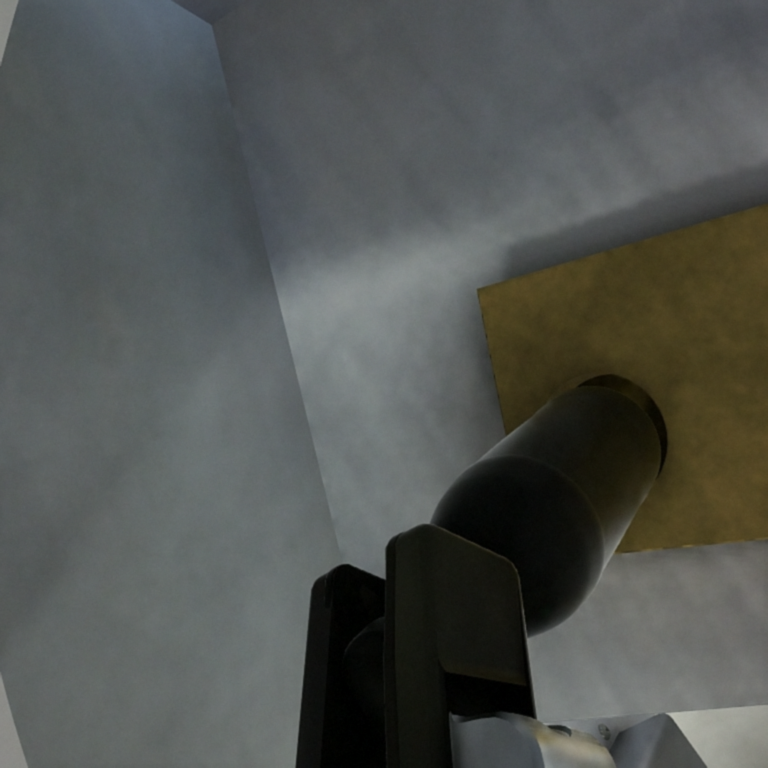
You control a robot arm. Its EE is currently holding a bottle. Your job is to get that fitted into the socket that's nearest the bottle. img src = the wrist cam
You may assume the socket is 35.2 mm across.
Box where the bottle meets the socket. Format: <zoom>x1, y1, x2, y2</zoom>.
<zoom>460, 270, 750, 560</zoom>
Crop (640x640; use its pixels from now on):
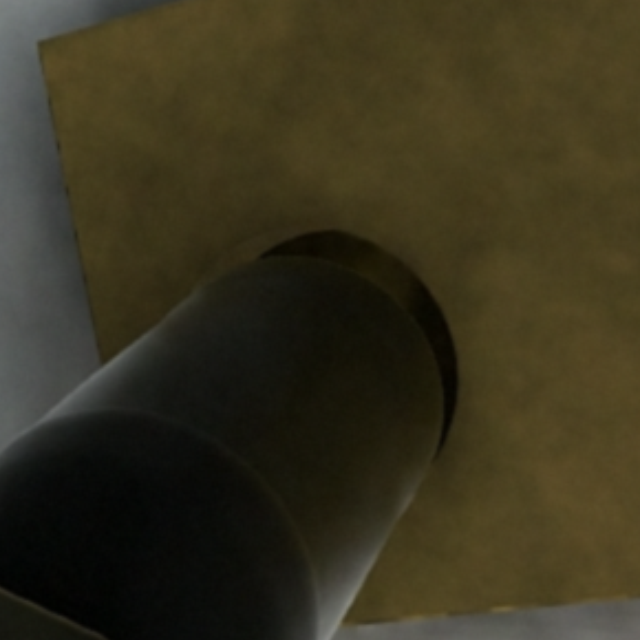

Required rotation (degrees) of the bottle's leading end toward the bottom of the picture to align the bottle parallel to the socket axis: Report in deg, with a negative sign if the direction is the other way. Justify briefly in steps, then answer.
Leading end at (302, 387)
50 mm back along its center line: (158, 557)
If it were straight, that would be at (169, 426)
The difference has a component of 134.5 px toward the bottom of the picture
At about 11.21 px/mm, that's 134.5 / 11.21 = 12.0 mm
Its tail end leans asin(12.0 / 50) = 14° that way, so its leading end points toward the top of the picture
Final answer: +14

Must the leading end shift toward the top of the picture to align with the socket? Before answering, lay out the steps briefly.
Leading end at (302, 387), socket at (307, 372)
Gap along the axis ≈ 8.9 mm
Pushed straight in, it lands at (319, 382)
Its miss has a component of 9.7 px toward the bottom of the picture
Scale that way ≈ 8.31 px/mm
Offset = 9.7 / 8.31 = 1.2 mm
Final answer: yes

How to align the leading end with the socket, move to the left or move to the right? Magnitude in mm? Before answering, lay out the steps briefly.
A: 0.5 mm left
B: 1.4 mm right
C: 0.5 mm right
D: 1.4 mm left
Leading end at (302, 387), socket at (307, 372)
Gap along the axis ≈ 8.9 mm
Pushed straight in, it lands at (319, 382)
Its miss has a component of 12.1 px to the right
Scale that way ≈ 8.45 px/mm
Offset = 12.1 / 8.45 = 1.4 mm
Final answer: D

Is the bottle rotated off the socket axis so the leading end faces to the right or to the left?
right

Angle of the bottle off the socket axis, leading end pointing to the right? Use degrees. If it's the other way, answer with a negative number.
+2

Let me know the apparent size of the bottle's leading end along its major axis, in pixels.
285 px

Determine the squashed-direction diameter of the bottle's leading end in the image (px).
252 px

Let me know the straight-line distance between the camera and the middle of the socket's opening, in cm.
20.5 cm

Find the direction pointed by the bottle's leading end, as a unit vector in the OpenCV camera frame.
[0.50, -0.24, 0.83]

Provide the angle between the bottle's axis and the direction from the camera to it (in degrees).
23°
